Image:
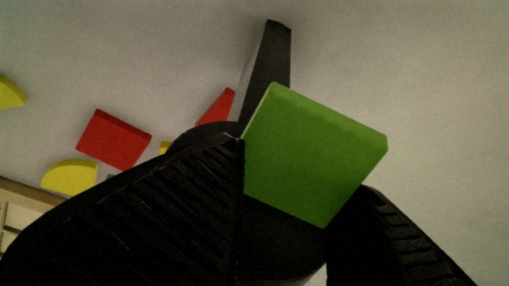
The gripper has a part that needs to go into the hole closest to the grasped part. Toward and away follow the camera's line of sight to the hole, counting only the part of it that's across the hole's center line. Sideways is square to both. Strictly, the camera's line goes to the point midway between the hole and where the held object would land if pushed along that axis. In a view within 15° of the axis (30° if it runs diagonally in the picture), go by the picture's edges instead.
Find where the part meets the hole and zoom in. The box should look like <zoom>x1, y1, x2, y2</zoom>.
<zoom>140, 6, 420, 286</zoom>
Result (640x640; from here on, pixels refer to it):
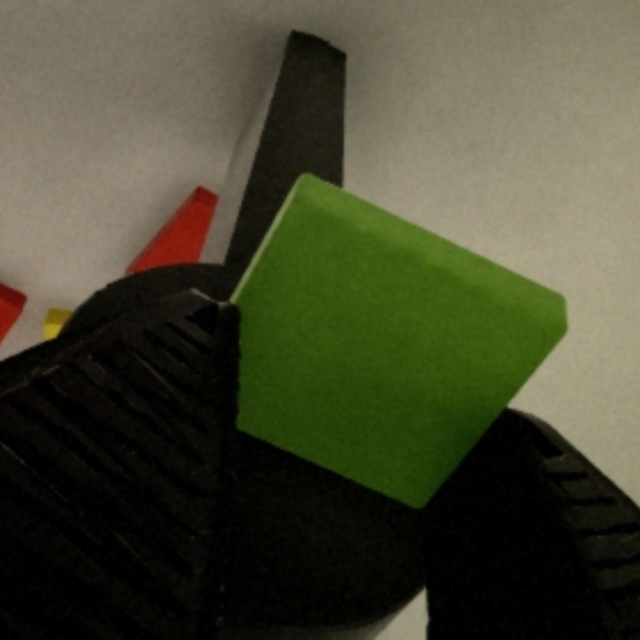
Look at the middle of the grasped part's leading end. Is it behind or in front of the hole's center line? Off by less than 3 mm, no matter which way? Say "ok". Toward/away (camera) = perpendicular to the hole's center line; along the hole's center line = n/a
In front
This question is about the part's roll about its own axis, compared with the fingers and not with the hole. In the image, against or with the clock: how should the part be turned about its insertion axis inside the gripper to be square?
against the clock
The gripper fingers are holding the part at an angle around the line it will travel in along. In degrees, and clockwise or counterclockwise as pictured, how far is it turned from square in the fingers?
7 degrees, clockwise
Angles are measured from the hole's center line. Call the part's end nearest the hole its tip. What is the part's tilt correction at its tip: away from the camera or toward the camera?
The tip needs 6° away from the camera.
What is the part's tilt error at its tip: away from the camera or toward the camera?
The tip is off by 6° toward the camera.
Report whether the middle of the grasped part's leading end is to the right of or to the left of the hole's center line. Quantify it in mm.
Right, 4.3 mm
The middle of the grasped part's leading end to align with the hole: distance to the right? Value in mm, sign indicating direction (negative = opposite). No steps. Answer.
-4.3
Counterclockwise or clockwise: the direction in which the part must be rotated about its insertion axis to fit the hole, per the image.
counterclockwise
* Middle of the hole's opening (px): [262, 425]
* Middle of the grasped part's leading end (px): [304, 443]
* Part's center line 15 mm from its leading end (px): [378, 334]
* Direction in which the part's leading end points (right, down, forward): [-0.41, 0.69, 0.60]
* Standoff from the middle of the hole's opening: 6.8 mm
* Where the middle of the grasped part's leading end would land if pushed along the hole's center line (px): [276, 482]
